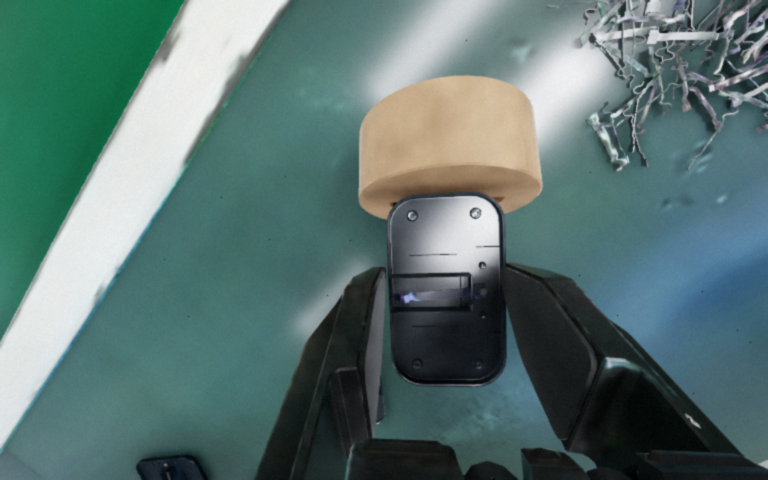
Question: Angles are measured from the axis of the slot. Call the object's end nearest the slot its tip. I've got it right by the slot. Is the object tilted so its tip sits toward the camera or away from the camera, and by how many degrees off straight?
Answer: Tip toward the camera, 16°
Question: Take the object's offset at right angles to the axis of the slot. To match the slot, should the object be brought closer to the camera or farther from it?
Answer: Farther
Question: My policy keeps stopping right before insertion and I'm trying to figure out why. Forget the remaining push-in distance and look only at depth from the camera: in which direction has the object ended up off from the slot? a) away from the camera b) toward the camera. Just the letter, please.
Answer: b
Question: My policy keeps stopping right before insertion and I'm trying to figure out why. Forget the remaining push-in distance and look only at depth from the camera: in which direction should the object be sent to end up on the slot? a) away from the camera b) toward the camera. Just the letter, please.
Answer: a
